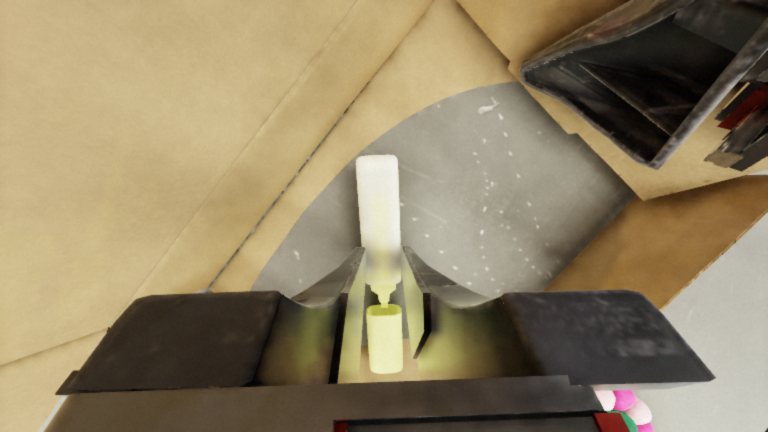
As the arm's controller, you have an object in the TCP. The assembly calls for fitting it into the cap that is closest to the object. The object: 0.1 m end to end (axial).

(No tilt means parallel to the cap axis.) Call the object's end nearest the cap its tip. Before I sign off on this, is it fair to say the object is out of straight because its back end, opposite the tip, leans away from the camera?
No
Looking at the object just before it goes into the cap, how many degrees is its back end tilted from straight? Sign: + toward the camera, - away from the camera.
+13°
